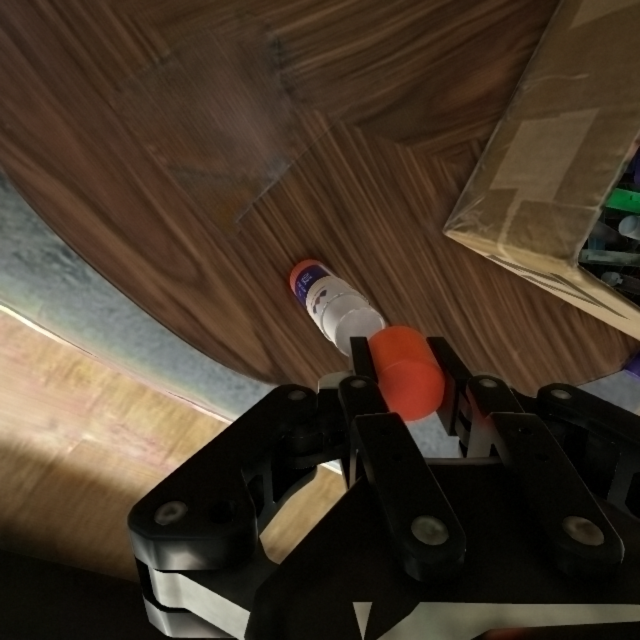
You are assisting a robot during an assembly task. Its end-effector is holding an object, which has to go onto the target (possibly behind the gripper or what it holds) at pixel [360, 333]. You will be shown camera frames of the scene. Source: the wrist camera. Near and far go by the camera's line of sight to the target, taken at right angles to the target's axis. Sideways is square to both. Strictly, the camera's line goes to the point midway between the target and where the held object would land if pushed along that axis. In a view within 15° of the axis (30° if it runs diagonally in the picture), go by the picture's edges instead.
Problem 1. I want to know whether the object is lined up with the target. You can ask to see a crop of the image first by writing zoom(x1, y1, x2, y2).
zoom(290, 260, 450, 420)
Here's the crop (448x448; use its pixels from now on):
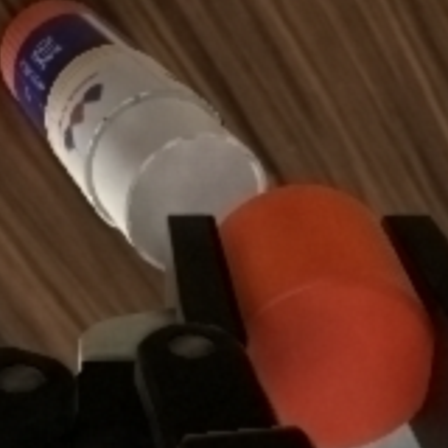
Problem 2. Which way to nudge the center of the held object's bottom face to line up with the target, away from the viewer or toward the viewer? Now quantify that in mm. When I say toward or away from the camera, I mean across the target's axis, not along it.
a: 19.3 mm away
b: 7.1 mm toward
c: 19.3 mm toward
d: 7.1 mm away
b
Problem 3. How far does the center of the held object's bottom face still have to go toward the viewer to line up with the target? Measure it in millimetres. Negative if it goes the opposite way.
7.1
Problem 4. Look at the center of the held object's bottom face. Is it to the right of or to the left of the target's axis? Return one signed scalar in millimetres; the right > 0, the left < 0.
3.9
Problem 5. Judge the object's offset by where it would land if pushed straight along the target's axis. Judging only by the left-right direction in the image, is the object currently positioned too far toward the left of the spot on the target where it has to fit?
No
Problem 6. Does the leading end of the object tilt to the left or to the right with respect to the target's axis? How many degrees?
right, 13.1 deg
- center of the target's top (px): [197, 205]
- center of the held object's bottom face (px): [295, 268]
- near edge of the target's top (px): [148, 156]
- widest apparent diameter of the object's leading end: 189 px
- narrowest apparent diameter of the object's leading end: 160 px
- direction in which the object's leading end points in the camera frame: [-0.03, -0.42, 0.91]
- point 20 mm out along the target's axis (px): [245, 255]
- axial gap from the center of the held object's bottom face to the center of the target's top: 20.4 mm
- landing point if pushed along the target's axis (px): [242, 215]
